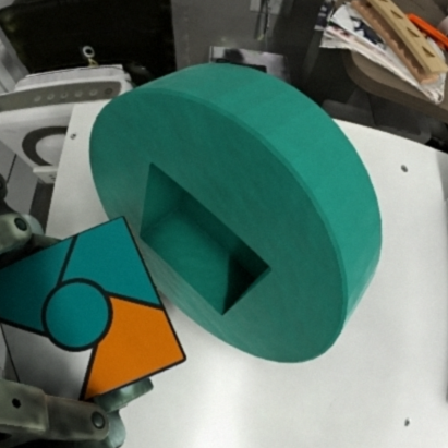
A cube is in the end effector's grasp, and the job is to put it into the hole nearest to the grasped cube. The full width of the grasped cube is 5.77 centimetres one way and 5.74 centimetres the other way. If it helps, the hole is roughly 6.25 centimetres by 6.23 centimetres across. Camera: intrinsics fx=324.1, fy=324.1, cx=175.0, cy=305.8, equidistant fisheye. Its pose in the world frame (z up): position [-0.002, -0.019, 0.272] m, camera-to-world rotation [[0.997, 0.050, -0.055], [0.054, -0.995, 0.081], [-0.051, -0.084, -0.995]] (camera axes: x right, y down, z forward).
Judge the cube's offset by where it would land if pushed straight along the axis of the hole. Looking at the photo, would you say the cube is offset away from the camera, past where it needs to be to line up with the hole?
Yes
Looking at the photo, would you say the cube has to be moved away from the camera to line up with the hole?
No
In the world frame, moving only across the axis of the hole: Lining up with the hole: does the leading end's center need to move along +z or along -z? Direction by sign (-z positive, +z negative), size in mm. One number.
-4.0
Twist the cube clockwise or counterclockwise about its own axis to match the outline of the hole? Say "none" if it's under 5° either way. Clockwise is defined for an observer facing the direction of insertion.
none
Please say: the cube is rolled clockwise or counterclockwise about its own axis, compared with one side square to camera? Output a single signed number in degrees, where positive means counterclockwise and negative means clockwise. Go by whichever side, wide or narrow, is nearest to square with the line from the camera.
12
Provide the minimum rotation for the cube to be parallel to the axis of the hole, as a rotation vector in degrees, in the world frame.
[-2, 10, 21]
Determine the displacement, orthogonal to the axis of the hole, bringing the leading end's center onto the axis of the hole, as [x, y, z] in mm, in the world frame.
[-3.1, 4.4, 4.0]
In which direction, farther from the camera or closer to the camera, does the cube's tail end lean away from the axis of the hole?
Farther
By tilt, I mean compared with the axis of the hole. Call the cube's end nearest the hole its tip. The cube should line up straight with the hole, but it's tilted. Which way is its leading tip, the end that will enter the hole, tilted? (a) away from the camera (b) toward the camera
b
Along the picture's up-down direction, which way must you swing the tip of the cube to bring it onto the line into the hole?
Upward
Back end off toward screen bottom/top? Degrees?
Toward screen top, 20°
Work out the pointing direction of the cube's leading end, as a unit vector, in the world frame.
[0.89, 0.44, -0.15]
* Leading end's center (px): (154, 300)
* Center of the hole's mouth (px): (192, 249)
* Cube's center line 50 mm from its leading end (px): (48, 345)
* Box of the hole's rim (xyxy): [139, 161, 273, 316]
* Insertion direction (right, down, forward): [0.68, -0.66, 0.32]
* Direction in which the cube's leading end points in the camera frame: [0.91, -0.38, 0.13]
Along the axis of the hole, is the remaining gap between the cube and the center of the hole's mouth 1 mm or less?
No
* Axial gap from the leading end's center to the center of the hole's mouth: 28.2 mm
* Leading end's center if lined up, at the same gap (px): (147, 289)
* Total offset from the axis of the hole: 6.7 mm
